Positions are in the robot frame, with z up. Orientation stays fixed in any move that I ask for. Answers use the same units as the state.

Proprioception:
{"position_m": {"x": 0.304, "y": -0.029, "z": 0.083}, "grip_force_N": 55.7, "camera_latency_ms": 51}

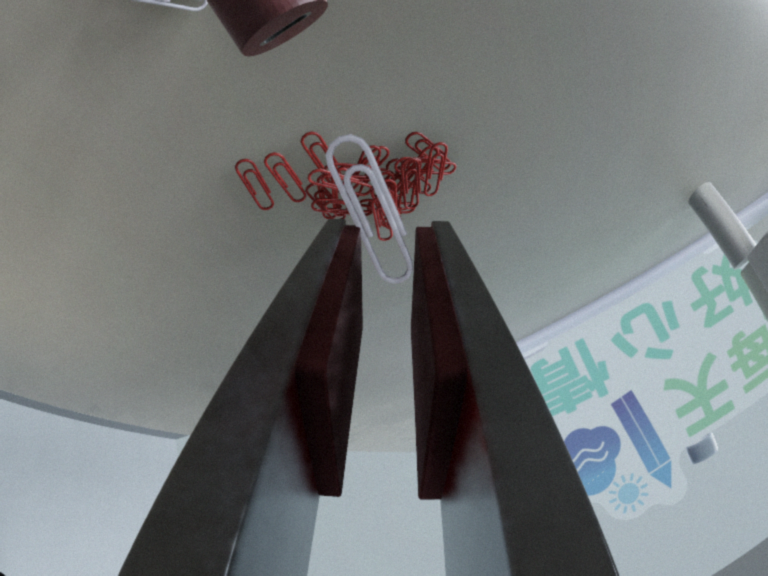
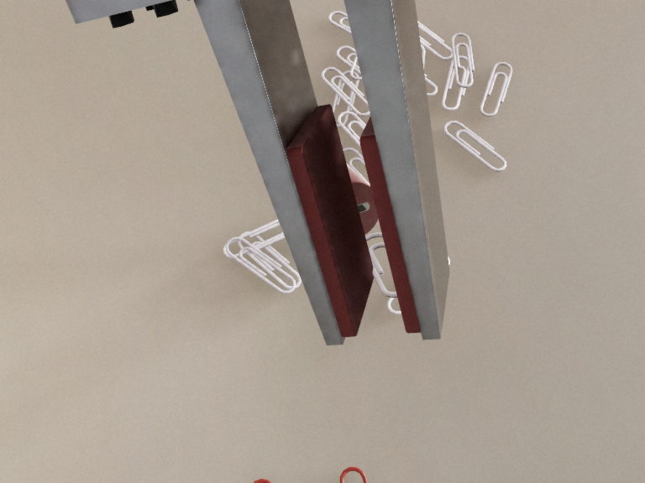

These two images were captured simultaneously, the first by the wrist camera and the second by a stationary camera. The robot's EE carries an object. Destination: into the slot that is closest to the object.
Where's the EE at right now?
{"x": 0.304, "y": -0.029, "z": 0.083}
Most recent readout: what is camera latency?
51 ms
